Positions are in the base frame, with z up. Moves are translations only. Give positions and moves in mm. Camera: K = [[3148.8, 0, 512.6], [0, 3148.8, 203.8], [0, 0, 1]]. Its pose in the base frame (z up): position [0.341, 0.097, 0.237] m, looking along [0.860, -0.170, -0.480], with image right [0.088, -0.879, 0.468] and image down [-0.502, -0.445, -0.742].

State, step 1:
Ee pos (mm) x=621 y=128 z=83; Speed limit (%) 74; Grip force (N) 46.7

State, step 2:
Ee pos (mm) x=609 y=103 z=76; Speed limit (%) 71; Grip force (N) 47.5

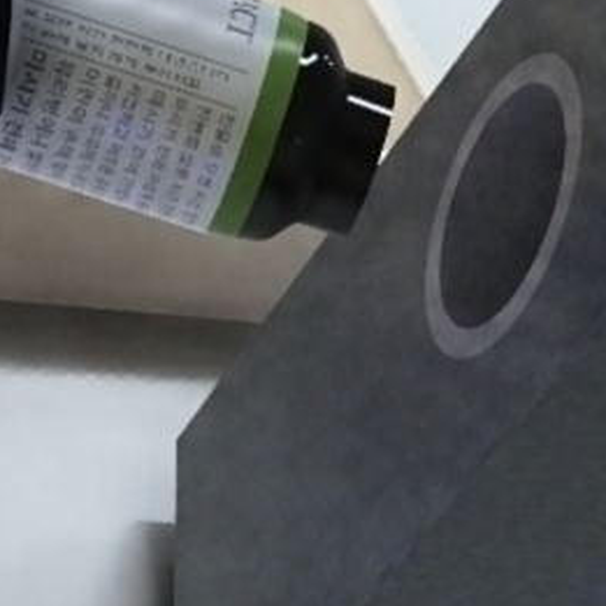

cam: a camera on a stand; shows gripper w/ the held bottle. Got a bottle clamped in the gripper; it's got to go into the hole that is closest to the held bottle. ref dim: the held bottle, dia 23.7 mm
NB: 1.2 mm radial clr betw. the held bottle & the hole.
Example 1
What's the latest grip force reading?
47.5 N
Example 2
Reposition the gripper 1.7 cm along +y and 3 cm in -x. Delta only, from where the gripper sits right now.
x=-30 y=17 z=0
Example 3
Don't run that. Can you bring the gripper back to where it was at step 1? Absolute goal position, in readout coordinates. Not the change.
x=621 y=128 z=83
